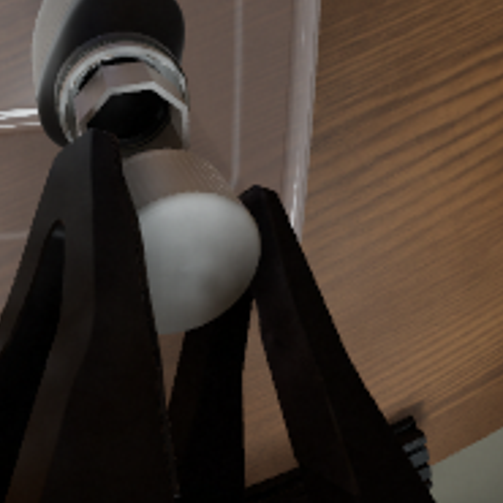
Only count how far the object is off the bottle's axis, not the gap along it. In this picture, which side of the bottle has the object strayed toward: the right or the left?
It has strayed toward the left.

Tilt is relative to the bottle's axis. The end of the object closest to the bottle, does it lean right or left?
It leans left.

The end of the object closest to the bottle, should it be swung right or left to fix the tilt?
It should be swung right.

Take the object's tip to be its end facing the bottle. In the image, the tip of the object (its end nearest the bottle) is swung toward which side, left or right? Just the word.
left

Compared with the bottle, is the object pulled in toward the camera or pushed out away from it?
Pushed out
